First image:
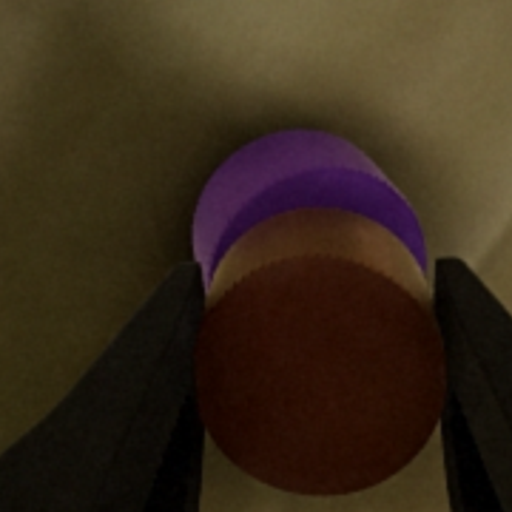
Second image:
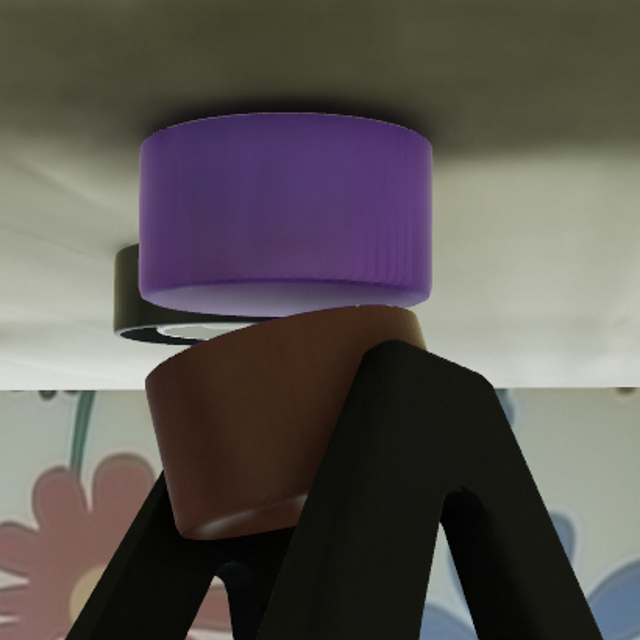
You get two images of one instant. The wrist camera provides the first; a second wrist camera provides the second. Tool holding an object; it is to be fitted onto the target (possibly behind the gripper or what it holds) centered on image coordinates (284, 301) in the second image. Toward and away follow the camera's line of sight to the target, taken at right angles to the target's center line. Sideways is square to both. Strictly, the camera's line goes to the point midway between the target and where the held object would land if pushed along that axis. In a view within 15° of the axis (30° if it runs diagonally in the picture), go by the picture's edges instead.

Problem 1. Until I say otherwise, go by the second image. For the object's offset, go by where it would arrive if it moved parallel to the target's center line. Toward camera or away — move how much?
2.9 mm away from the camera.

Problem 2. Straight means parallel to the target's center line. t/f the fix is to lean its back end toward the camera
false

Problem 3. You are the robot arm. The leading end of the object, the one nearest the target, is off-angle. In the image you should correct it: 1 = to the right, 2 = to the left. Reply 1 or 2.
1
